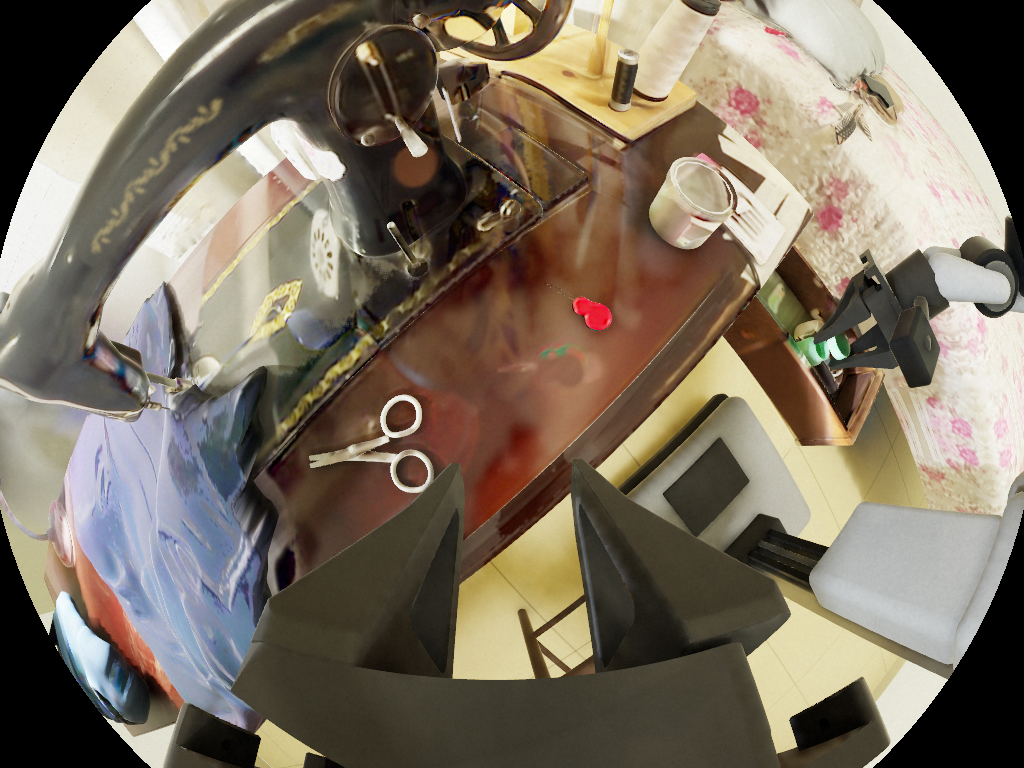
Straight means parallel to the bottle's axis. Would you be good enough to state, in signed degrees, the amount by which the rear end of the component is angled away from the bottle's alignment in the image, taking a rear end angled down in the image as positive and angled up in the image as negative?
-5°
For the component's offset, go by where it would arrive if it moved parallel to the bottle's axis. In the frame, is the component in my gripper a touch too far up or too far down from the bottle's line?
down
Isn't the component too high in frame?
No
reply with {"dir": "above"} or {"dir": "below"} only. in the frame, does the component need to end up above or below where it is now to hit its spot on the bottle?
{"dir": "above"}
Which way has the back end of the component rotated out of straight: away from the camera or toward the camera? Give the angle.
Away from the camera, 8°
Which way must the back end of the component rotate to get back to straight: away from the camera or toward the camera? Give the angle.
Toward the camera, 8°
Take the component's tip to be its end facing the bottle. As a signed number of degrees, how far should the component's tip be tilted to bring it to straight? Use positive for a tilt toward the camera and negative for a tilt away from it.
-8°
